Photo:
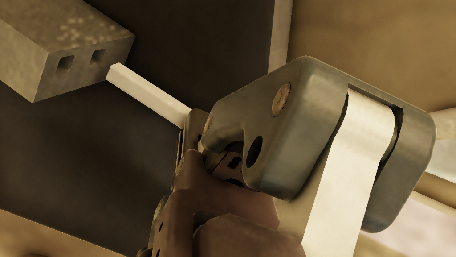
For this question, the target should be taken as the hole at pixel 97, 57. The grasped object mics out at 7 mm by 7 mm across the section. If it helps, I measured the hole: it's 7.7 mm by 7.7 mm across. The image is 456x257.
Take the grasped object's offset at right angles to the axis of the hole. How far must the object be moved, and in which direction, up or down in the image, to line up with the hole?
0.8 mm up

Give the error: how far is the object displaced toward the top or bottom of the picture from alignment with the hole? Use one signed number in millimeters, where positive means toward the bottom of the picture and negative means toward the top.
+0.8 mm

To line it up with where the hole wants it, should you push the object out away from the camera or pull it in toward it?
Pull in

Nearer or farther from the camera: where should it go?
nearer

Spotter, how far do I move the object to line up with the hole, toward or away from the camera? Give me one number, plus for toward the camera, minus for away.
+6.4 mm

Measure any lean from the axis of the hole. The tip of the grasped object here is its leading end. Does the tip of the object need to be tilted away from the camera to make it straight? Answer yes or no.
yes

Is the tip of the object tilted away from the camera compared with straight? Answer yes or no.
no
